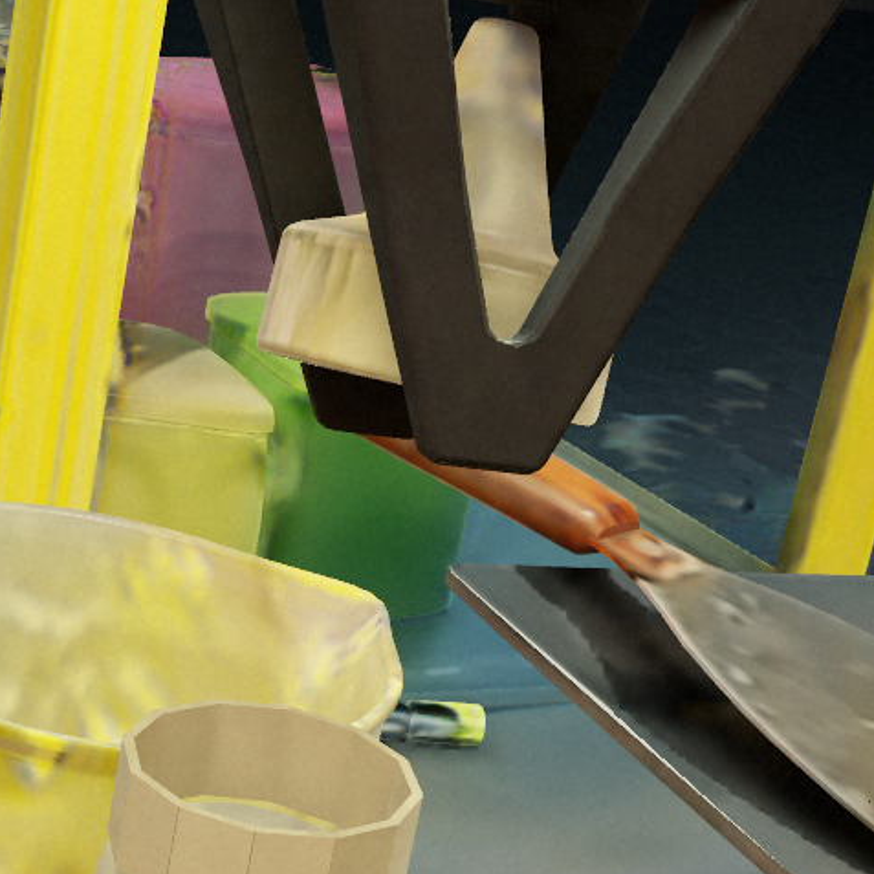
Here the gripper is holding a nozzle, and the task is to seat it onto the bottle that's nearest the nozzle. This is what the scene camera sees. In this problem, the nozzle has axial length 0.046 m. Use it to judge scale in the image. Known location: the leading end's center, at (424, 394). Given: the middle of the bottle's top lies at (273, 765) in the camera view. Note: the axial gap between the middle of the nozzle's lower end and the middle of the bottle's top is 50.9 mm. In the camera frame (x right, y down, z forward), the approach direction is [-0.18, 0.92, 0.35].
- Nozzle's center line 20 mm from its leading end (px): (456, 234)
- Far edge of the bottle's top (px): (286, 705)
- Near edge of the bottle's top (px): (258, 831)
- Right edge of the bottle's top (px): (421, 794)
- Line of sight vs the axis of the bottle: 65°
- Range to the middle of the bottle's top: 34.1 cm
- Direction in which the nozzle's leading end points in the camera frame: [-0.19, 0.98, 0.07]
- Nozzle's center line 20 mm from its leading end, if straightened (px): (455, 238)
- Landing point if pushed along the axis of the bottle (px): (351, 763)

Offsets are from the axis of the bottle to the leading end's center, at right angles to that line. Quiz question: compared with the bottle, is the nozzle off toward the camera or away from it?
Away from it

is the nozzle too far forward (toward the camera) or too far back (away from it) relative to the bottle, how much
too far back, 5.3 mm

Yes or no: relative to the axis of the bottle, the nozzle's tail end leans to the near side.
No

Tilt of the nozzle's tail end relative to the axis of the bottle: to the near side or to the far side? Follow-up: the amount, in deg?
17° to the far side

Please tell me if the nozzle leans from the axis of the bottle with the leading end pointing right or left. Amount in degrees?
0°

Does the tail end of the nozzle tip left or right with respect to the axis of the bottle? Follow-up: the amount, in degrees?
0°
